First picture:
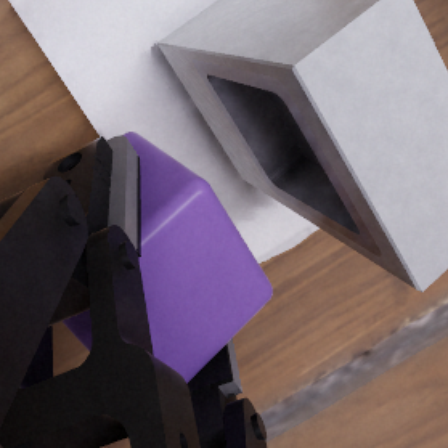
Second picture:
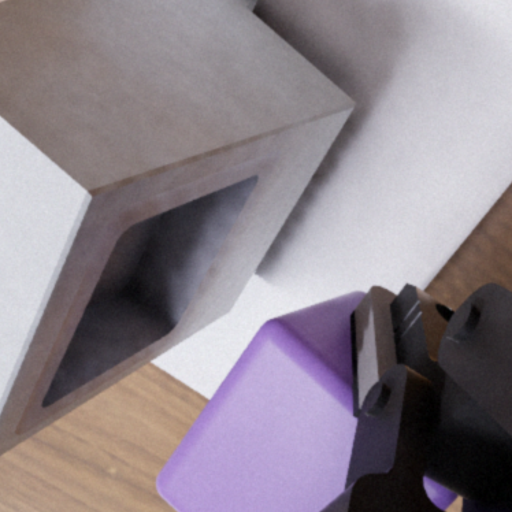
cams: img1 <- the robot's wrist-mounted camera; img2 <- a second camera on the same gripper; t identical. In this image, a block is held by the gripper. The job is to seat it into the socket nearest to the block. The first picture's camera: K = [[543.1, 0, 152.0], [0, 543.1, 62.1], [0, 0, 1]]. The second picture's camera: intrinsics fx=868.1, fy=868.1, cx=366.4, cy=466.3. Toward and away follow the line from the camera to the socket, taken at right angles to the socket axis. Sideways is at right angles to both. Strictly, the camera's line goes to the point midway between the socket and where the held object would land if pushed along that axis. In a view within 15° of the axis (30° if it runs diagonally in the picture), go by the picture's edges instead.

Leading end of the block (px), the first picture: [200, 203]
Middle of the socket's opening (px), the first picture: [275, 147]
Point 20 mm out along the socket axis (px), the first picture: [219, 192]
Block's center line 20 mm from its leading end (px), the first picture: [143, 255]
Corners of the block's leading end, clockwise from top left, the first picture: [131, 125], [209, 178], [279, 293], [194, 221]
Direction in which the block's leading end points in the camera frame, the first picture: [0.76, -0.59, 0.27]
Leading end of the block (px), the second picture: [257, 379]
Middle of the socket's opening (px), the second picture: [153, 289]
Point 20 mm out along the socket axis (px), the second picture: [233, 359]
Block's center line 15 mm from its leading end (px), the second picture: [316, 433]
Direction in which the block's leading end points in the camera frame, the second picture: [-0.74, -0.67, 0.07]
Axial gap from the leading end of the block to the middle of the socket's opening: 25.8 mm
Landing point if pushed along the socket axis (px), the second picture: [153, 290]
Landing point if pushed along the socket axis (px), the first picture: [273, 145]
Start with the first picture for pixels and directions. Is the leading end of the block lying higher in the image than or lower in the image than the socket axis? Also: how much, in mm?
0.6 mm higher
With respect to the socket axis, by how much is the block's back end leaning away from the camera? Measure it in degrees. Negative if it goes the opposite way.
-3
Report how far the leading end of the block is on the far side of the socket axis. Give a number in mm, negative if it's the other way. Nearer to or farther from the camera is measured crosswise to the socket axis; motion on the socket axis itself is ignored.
+0.3
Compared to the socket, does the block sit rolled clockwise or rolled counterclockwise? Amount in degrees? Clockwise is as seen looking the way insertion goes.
10 deg clockwise
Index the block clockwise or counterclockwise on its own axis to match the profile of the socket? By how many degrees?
10 deg counterclockwise
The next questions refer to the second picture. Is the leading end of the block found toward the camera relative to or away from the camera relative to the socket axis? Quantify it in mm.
0.6 mm away
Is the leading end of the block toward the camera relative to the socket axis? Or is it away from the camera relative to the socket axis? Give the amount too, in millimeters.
0.6 mm away
